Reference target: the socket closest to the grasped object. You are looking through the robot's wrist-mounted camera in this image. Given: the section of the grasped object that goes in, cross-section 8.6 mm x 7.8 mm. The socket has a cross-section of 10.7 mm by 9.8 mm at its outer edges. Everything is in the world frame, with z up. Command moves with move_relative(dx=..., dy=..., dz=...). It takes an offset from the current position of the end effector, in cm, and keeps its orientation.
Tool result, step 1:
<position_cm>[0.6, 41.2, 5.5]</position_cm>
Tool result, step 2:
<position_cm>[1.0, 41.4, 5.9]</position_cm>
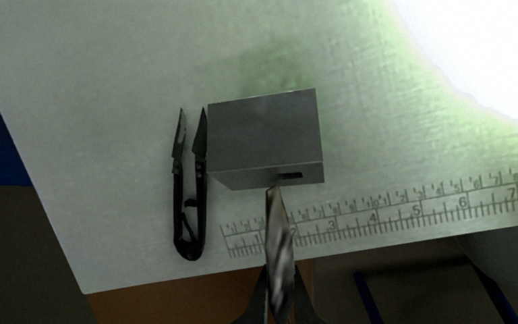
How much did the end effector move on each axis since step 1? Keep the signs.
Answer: [0.4, 0.2, 0.4]
